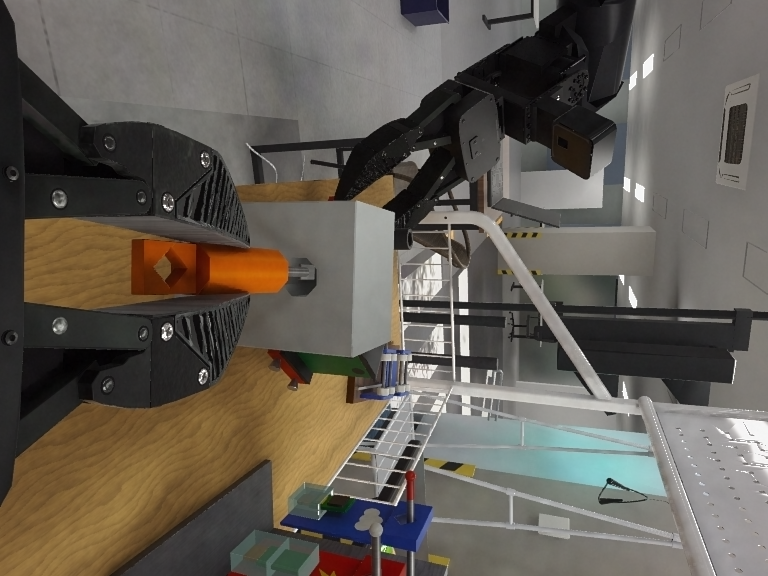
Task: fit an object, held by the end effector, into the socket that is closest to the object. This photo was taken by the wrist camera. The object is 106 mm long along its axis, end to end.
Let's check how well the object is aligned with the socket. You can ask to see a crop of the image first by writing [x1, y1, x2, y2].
[140, 160, 360, 380]
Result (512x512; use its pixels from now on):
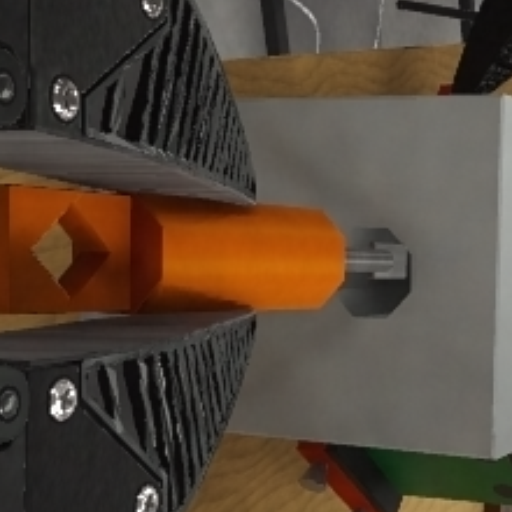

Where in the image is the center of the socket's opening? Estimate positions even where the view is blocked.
(370, 272)

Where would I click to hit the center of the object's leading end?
(404, 261)

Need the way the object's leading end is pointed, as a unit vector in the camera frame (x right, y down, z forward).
[0.41, -0.01, 0.91]

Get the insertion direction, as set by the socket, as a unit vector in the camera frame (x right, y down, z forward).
[0.34, -0.04, 0.94]

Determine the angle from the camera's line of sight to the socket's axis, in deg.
30

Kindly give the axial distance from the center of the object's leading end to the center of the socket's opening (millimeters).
5.2

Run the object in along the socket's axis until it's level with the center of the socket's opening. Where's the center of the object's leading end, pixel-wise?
(415, 261)

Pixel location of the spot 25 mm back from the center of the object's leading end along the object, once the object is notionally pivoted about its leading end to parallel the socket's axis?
(345, 262)

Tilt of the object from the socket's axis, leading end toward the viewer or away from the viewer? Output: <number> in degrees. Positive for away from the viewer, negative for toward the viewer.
-4

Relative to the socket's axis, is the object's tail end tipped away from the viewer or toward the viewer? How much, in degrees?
4° away

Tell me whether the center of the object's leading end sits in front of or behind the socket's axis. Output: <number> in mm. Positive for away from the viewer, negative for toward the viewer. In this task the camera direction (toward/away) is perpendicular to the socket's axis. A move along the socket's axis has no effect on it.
-11.7

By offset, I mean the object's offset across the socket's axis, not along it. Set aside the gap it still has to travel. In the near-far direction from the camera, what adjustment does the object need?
Move it farther from the camera.

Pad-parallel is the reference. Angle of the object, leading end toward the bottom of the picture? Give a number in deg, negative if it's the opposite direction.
0

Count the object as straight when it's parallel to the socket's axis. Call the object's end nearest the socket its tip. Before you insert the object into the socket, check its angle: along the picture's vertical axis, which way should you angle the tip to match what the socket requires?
Up

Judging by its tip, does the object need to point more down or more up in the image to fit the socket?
up
